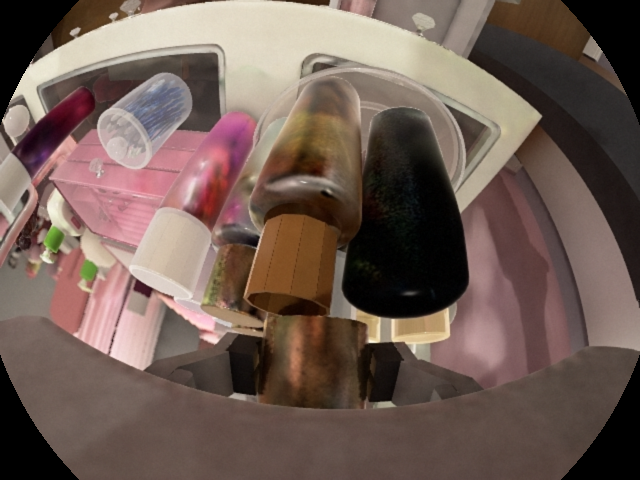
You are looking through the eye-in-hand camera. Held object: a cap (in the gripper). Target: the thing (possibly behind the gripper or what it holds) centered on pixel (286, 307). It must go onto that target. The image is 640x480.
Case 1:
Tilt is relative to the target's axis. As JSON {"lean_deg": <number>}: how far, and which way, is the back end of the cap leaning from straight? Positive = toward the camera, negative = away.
{"lean_deg": -2}
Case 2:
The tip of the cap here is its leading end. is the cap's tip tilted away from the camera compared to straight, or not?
no
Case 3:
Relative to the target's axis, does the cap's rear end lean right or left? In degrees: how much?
Right, 3°
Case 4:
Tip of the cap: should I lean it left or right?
Right.
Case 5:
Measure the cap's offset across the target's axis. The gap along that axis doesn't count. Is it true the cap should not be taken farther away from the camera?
Yes
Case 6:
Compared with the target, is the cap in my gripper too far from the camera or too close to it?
It's too far from the camera.
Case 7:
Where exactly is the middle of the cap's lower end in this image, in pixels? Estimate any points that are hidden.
(316, 326)
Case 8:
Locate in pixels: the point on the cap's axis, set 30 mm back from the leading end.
(312, 402)
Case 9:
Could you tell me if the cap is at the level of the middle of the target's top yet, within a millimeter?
No
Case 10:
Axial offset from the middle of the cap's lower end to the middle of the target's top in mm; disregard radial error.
5.2 mm
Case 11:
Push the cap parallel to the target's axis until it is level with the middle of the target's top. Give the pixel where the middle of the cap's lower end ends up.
(318, 313)
